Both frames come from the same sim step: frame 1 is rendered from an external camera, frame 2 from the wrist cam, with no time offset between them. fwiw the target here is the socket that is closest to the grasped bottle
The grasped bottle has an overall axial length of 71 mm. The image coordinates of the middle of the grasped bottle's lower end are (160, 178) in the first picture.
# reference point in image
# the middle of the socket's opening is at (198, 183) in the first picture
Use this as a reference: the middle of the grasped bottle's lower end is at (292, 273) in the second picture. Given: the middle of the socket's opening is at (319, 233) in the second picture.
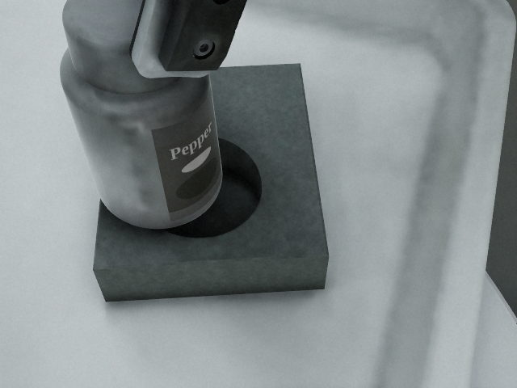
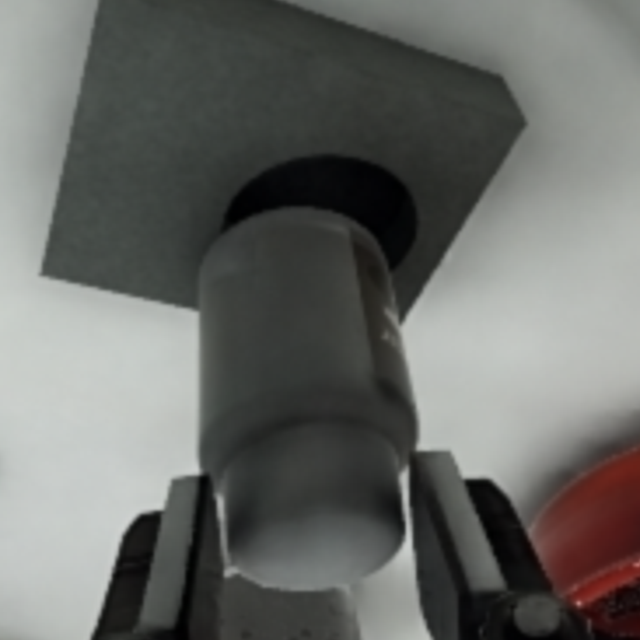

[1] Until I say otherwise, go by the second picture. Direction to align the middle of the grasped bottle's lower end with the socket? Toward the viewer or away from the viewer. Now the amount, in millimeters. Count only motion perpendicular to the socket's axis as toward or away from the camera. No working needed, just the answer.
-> 10.6 mm toward
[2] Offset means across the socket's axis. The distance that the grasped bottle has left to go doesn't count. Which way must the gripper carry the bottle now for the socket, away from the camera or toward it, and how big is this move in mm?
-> Toward the camera, 10.6 mm.
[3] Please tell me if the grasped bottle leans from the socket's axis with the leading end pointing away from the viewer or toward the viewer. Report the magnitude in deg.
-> 0°
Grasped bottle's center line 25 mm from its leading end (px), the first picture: (150, 128)
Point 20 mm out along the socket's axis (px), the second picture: (326, 292)
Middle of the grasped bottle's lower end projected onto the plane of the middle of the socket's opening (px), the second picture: (292, 271)
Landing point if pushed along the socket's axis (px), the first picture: (160, 180)
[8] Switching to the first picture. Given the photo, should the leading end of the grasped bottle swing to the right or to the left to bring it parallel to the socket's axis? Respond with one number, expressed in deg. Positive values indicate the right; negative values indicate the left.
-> 0
